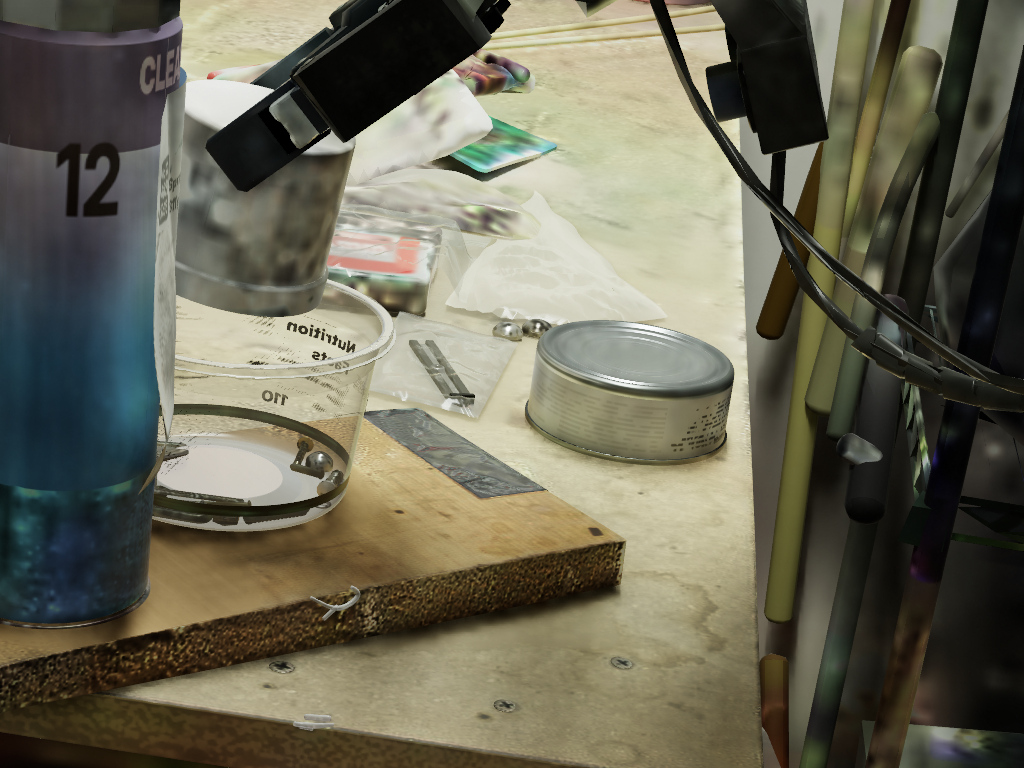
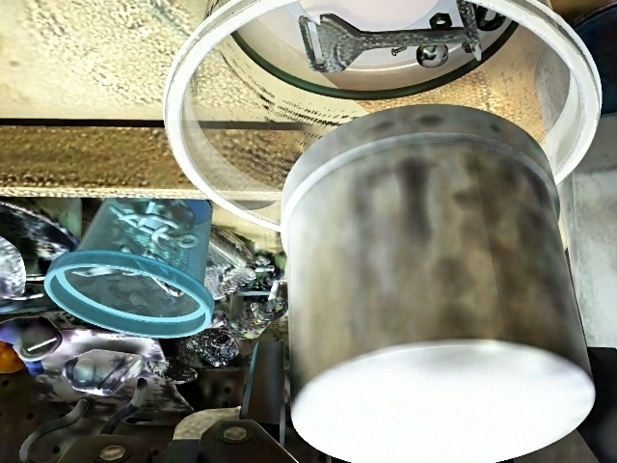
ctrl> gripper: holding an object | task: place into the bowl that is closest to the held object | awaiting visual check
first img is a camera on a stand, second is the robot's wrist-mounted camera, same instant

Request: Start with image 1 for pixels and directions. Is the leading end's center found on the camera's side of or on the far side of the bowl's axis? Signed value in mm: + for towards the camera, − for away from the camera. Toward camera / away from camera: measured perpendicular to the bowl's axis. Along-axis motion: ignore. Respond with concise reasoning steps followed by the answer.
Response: Image 1: leading end at (223,271), bowl at (232,310)
Image 2: leading end at (414,205), bowl at (373,144)
Let g be the gap along the axis, d the offset away from image 1's camera, and s the offset to the right in image 1
s ≈ -4.1 mm
In image 1 it looks 13.2 mm out along the axis: 0.95 g + 0.32 d = 13.2
In image 2 it looks 10.4 mm across the axis (right is positive): -1.0 d - 0.05 s = 10.4
Solving: g = 17.3 mm, d = -10.2 mm
So: 10.2
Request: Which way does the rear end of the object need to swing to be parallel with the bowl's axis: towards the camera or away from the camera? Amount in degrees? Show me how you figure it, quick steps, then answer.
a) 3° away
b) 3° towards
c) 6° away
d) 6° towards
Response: If it were straight, the object would be seen about 72° from end-on
It's seen about 69° from end-on
Its rear end leans 72 - 69 = 3° towards the camera, so its leading end points away from the camera
So: a
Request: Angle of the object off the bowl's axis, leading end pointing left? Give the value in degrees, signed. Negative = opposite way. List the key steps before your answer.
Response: Leading end at (223,271)
20 mm back along its center line: (238,219)
If it were straight, that would be at (229,217)
The difference has a component of 9.0 px right
At about 2.91 px/mm, that's 9.0 / 2.91 = 3.1 mm
Its rear end leans asin(3.1 / 20) = 9° that way, so its leading end points left
So: 9
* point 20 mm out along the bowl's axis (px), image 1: (237,257)
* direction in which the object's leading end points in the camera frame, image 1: [-0.29, 0.88, 0.37]
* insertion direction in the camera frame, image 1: [-0.13, 0.93, 0.34]
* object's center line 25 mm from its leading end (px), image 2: (424,284)
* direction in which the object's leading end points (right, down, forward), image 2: [-0.01, -0.78, 0.62]
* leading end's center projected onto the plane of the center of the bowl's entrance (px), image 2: (411,151)
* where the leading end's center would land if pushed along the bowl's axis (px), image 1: (219,318)
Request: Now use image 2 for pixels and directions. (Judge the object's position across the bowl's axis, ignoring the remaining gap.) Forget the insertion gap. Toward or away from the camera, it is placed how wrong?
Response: Too far away from the camera
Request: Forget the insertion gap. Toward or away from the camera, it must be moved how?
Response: Toward the camera
